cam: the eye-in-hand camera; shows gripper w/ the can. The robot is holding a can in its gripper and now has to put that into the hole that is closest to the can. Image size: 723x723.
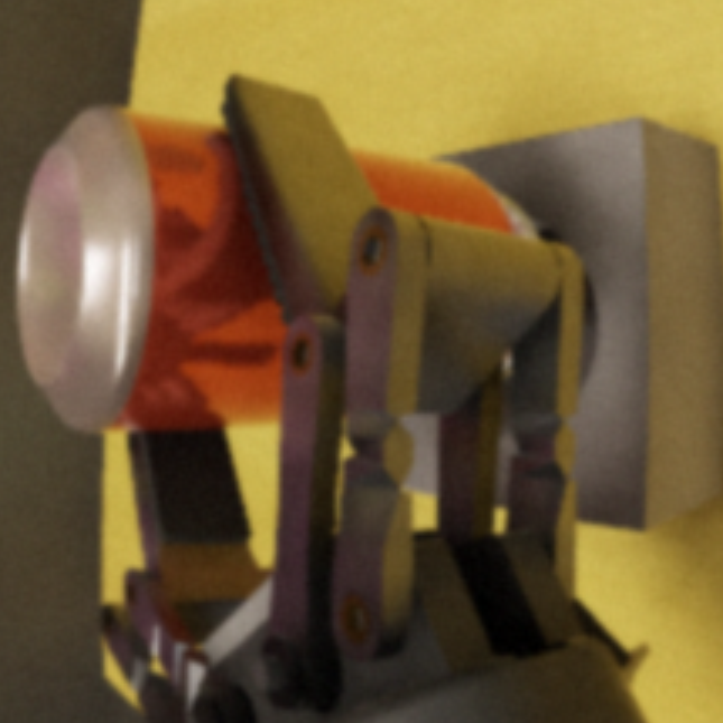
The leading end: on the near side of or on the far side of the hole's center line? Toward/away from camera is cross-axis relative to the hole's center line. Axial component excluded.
near side
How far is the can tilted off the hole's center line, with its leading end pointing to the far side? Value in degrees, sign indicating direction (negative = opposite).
-4
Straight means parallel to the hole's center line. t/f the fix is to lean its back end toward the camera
true
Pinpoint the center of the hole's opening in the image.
(502, 327)
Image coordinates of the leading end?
(472, 287)
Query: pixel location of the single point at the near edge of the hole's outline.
(597, 329)
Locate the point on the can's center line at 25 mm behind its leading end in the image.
(402, 285)
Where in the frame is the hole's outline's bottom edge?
(499, 437)
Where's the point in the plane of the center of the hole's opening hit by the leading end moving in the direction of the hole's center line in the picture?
(529, 289)
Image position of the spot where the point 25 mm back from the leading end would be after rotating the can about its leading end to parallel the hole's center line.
(406, 284)
